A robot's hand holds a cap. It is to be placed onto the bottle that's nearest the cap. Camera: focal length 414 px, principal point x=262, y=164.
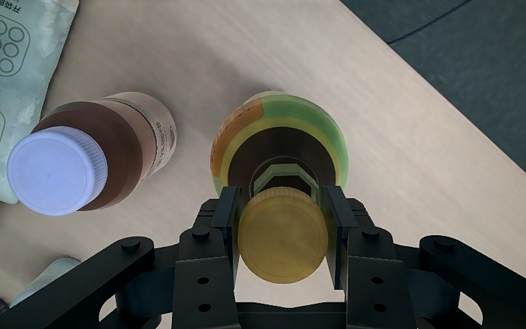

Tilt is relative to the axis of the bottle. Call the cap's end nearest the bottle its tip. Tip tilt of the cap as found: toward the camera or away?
As found, the tip is tilted 7.5° away from the camera.
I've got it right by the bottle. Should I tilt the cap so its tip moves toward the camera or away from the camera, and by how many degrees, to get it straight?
Tip toward the camera, 7.5°
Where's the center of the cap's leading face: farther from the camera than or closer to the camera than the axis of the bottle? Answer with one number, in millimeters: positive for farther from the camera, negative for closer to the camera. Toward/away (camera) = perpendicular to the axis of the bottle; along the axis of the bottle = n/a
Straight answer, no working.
8
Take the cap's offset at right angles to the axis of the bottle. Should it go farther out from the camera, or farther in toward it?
Farther in toward the camera, 8 mm.
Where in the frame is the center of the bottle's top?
x=286, y=203
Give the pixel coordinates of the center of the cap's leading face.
x=281, y=228
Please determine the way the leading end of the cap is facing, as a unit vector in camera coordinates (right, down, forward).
[0.02, -0.10, 0.99]
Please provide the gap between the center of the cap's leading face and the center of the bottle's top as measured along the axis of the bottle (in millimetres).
5
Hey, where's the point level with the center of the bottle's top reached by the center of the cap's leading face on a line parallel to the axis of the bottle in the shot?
x=281, y=223
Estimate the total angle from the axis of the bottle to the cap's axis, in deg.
7.5
